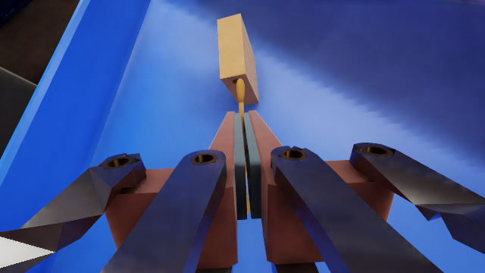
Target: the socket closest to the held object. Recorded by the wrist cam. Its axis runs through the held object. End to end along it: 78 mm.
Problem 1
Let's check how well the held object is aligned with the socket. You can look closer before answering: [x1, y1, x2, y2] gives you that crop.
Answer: [190, 40, 290, 140]
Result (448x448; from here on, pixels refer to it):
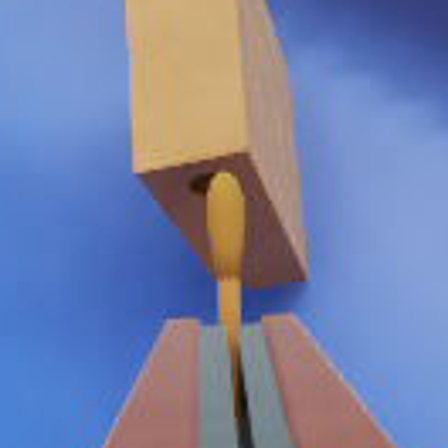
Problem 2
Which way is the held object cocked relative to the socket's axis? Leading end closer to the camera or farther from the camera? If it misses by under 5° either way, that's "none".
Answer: Closer
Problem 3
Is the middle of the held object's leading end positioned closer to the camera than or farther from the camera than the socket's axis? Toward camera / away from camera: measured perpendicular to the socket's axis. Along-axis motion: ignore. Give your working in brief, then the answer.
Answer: Leading end at (223, 172), socket at (211, 184)
Gap along the axis ≈ 3.2 mm
Pushed straight in, it lands at (222, 149)
Its miss has a component of 33.7 px closer to the camera
Scale that way ≈ 3.94 px/mm
Offset = 33.7 / 3.94 = 8.6 mm
=> Closer
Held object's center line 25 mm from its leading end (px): (232, 372)
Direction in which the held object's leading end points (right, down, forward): [-0.04, -1.00, -0.04]
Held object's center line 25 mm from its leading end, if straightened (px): (238, 362)
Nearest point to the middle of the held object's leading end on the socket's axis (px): (213, 206)
